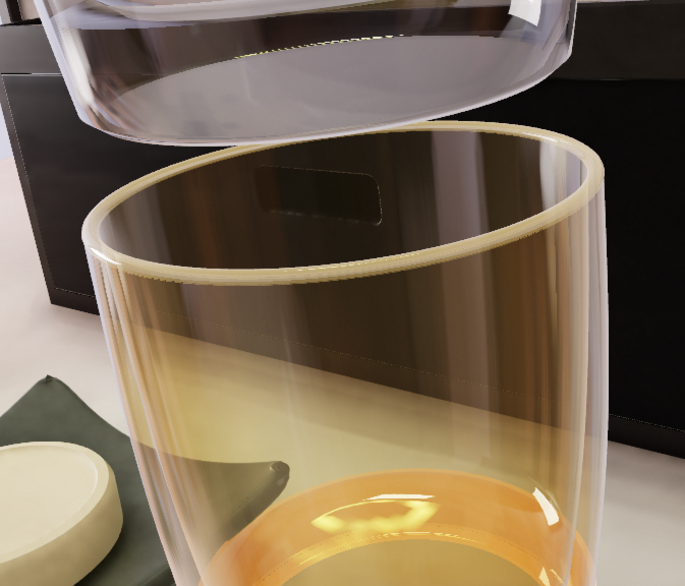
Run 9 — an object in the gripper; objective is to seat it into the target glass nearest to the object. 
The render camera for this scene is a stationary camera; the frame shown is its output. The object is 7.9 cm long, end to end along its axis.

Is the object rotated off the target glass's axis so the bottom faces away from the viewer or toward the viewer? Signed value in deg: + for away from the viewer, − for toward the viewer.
1
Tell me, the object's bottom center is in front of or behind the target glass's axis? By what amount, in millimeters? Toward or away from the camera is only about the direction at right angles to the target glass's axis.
6.2 mm in front
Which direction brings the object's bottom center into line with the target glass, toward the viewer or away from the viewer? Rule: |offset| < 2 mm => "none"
away
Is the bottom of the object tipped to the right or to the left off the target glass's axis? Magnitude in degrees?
0°
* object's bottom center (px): [325, 83]
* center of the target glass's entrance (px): [340, 180]
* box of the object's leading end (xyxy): [81, 37, 570, 151]
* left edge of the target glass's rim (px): [99, 211]
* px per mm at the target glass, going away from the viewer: 1.8
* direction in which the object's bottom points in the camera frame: [0.12, 0.91, 0.39]
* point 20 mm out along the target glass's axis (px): [322, 34]
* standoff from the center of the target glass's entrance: 14.6 mm
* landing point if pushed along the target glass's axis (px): [339, 192]
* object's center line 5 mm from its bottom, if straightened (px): [320, 43]
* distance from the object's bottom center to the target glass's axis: 6.2 mm
